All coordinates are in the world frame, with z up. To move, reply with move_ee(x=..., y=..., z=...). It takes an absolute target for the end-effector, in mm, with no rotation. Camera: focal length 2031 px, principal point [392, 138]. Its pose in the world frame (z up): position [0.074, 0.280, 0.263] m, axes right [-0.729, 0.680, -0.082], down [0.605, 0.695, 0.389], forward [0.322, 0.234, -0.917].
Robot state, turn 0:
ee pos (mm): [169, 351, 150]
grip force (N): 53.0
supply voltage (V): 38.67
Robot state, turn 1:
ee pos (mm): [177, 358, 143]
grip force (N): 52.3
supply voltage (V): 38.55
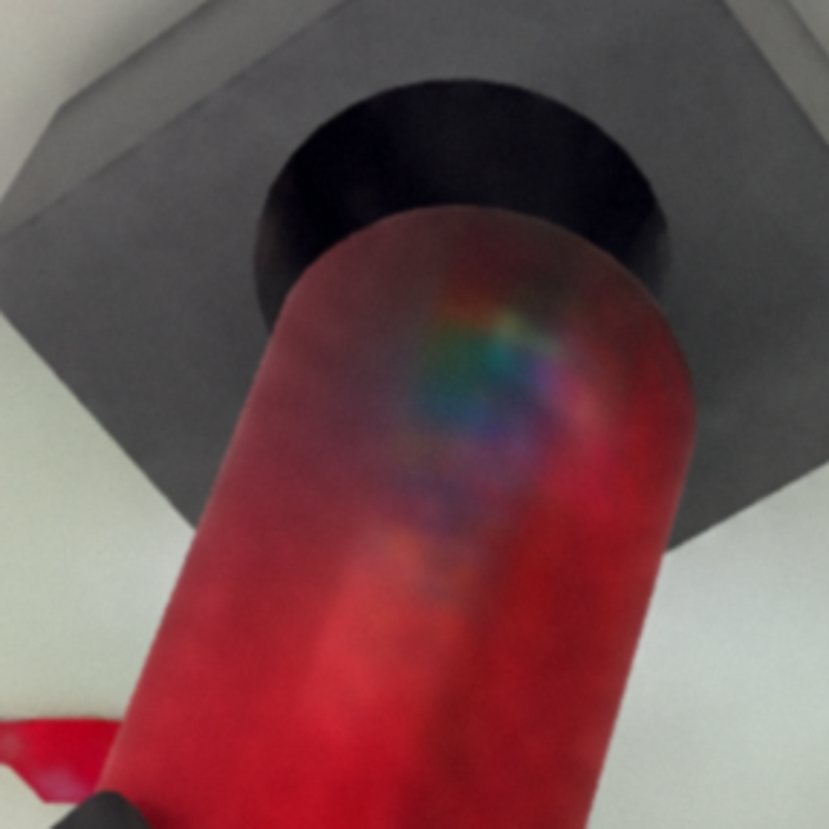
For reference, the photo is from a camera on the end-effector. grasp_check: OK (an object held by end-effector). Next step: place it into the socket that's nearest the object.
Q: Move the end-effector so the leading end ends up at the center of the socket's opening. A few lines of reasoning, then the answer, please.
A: Now at [177, 358, 143]
Move by [-1, -6, -14]
x: 177 - 1 = 176
y: 358 - 6 = 352
z: 143 - 14 = 129
Answer: move_ee(x=176, y=352, z=129)
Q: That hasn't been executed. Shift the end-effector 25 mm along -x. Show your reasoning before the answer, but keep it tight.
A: Now at [177, 358, 143]
Move by [-25, 0, 0]
x: 177 - 25 = 152
y: 358 + 0 = 358
z: 143 + 0 = 143
Answer: move_ee(x=152, y=358, z=143)
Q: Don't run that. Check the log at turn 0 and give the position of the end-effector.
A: [169, 351, 150]
